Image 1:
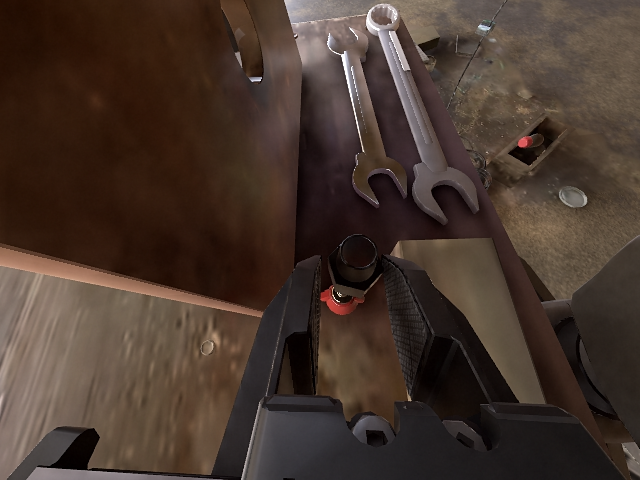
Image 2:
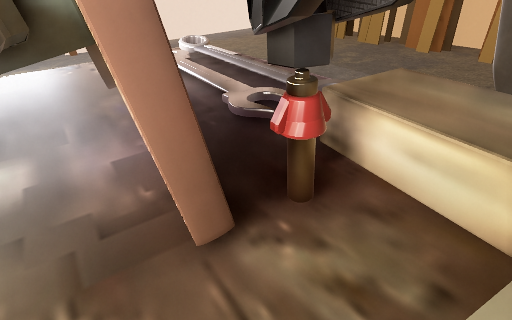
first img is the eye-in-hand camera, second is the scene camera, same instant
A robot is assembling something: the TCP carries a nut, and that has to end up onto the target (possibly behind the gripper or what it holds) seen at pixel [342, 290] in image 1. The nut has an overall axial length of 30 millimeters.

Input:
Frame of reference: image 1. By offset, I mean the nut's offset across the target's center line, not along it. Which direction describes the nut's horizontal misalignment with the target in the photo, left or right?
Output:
Right
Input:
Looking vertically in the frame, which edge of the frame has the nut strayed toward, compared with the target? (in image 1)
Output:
The top edge
